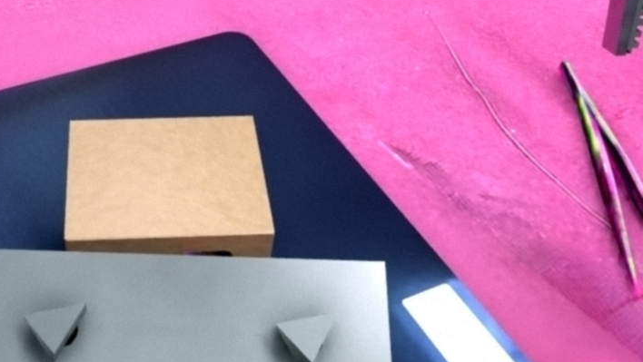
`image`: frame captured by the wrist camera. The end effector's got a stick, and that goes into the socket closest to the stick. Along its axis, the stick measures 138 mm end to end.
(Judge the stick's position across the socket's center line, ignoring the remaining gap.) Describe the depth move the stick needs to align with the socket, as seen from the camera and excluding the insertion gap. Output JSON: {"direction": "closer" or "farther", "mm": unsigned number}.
{"direction": "farther", "mm": 5.1}

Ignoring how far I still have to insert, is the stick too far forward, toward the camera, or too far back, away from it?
It's too far forward.

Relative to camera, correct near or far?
Far

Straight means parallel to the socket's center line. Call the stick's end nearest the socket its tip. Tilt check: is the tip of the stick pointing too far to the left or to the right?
right

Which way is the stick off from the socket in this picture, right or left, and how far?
Left, 4.8 mm

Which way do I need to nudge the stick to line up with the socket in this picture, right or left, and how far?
Right, 4.8 mm

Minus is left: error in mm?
-4.8 mm

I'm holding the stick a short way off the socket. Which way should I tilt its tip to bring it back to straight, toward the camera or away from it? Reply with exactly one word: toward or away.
toward

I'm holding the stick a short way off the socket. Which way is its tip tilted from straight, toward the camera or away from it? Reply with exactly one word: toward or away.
away
